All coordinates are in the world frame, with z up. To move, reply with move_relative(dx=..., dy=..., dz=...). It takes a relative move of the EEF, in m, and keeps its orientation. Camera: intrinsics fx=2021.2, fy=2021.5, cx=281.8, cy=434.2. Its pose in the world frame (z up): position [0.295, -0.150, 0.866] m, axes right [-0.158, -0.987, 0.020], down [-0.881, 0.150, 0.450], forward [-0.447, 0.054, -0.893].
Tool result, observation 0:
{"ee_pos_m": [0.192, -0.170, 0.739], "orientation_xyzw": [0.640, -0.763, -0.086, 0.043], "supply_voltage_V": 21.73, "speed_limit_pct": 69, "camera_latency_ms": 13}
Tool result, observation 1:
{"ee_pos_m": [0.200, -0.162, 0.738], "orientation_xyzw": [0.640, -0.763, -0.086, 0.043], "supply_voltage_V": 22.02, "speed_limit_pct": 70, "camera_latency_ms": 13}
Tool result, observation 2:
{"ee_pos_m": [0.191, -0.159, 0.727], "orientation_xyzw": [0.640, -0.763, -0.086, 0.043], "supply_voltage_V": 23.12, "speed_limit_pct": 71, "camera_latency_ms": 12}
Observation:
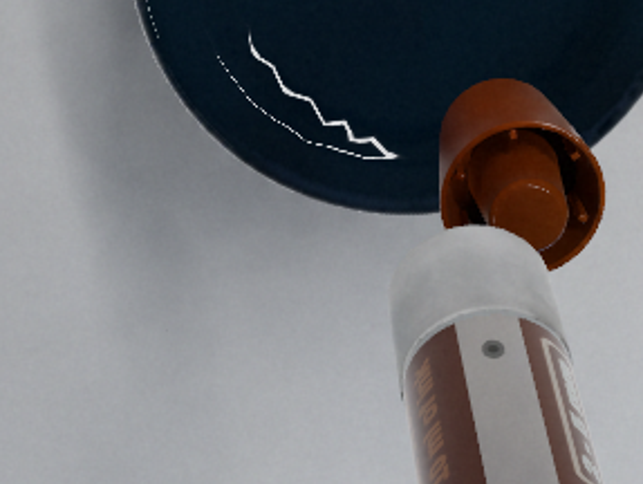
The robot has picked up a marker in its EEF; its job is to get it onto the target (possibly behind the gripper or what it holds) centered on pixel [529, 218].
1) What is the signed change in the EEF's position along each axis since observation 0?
[-0.001, 0.011, -0.012]

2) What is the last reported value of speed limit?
71%

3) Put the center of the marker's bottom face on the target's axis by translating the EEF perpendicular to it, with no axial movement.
move_relative(dx=0.005, dy=-0.008, dz=0.000)
